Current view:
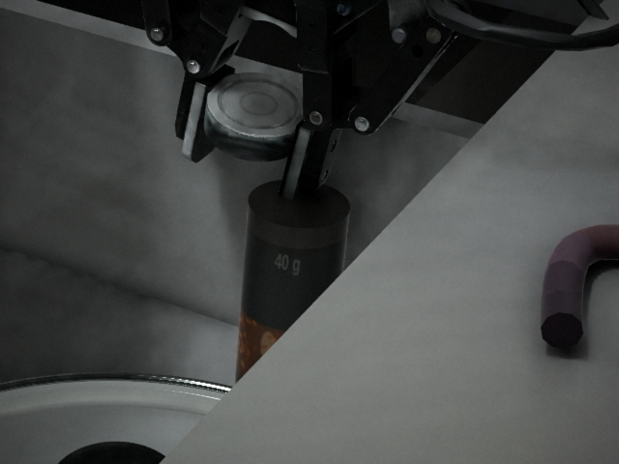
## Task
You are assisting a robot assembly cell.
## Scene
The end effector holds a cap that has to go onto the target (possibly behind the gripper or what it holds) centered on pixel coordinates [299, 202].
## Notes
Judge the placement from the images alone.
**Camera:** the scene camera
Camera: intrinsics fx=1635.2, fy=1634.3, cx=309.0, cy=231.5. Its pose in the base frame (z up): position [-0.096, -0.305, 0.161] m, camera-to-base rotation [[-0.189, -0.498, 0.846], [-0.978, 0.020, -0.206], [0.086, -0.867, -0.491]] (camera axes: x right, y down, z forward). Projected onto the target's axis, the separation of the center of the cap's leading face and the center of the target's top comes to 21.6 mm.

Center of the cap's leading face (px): [254, 129]
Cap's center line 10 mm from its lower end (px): [257, 109]
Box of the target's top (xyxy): [248, 178, 350, 228]
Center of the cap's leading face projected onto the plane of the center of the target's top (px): [251, 177]
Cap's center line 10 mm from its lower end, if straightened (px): [256, 106]
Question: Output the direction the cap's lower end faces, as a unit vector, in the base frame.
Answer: [0.22, 0.01, -0.98]
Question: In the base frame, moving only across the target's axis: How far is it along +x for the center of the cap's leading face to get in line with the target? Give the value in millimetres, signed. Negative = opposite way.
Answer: -22.0
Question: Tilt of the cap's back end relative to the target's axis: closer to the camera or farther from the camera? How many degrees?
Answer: Closer, 12 deg
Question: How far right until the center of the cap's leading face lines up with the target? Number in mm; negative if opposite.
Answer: 19.9
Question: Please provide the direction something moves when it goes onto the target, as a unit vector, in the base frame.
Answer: [0.00, 0.00, -1.00]
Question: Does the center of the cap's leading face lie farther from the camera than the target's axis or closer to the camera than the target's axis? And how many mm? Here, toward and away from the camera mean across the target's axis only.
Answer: Farther, 18.2 mm
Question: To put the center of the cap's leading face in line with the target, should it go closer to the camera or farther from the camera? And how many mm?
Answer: Closer, 18.2 mm
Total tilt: 13 deg
